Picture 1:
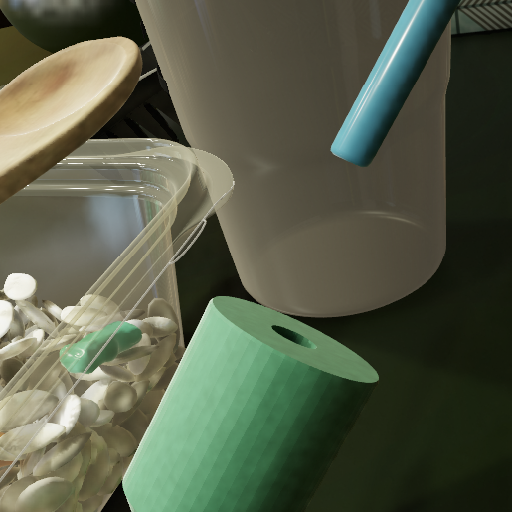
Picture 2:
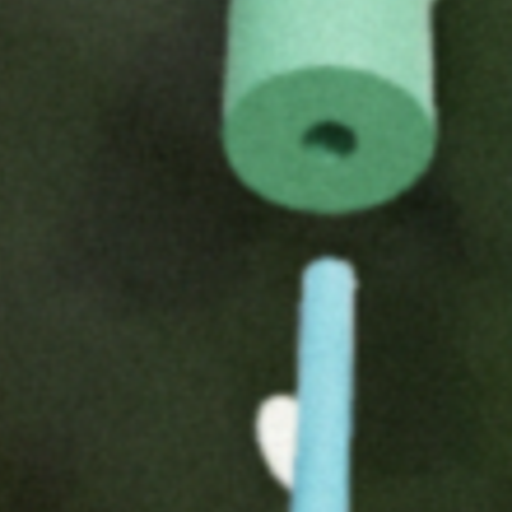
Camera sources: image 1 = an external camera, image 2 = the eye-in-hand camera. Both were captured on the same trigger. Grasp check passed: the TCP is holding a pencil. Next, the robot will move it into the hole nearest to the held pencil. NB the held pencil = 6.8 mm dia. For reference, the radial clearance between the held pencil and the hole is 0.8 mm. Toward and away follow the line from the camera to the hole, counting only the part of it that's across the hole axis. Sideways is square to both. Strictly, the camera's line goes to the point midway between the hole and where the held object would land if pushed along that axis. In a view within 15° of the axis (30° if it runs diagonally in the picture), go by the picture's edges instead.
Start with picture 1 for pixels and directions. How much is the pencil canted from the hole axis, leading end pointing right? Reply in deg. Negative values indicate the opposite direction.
-1
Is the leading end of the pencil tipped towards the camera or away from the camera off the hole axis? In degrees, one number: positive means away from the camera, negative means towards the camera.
+1
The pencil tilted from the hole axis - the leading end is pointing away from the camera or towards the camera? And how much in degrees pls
1 degree away
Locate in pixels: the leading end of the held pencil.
(347, 161)
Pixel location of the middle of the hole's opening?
(294, 336)
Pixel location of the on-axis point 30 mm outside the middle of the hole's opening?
(378, 177)
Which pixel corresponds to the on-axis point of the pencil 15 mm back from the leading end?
(395, 73)
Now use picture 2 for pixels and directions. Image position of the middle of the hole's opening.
(328, 141)
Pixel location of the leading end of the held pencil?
(329, 272)
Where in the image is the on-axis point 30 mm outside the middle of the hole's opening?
(327, 299)
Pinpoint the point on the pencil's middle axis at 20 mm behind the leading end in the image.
(324, 393)
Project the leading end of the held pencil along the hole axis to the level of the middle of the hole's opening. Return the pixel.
(330, 111)
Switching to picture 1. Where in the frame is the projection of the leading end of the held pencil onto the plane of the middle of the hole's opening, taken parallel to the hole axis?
(263, 325)
